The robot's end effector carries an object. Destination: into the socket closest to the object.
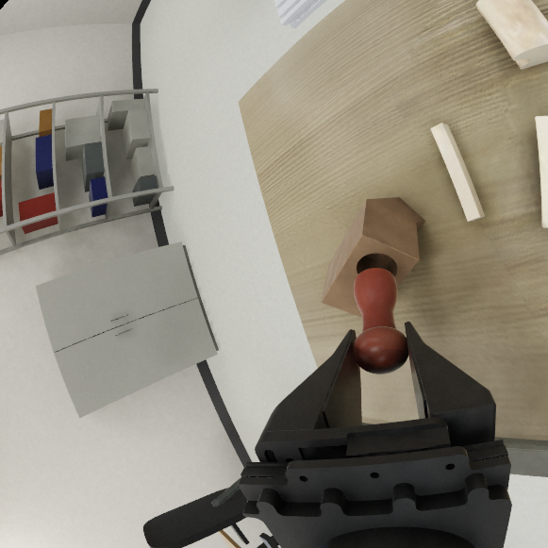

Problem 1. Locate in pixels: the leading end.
(374, 282)
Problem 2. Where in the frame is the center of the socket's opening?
(377, 269)
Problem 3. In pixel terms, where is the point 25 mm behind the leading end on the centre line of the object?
(377, 315)
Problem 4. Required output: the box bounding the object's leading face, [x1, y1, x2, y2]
[353, 266, 395, 297]
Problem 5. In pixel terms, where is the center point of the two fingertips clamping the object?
(383, 336)
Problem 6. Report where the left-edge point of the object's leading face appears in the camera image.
(353, 283)
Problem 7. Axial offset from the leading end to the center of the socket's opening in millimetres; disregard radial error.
15.9 mm
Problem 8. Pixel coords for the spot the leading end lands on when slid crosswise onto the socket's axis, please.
(376, 287)
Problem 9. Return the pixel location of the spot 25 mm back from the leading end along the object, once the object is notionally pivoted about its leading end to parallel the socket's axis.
(372, 315)
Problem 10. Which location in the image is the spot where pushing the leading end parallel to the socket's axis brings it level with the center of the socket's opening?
(375, 264)
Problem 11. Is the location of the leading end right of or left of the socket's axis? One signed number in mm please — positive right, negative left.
-0.8
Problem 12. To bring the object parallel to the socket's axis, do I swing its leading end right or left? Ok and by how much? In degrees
6° right
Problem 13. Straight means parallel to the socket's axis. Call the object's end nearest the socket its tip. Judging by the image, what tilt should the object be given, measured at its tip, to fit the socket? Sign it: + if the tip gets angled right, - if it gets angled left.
6°
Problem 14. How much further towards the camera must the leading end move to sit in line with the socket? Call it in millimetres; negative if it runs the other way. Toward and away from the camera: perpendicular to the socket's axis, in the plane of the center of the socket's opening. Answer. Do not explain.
-3.6
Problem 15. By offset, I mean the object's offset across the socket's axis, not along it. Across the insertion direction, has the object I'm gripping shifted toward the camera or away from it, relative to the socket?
It has shifted toward the camera.
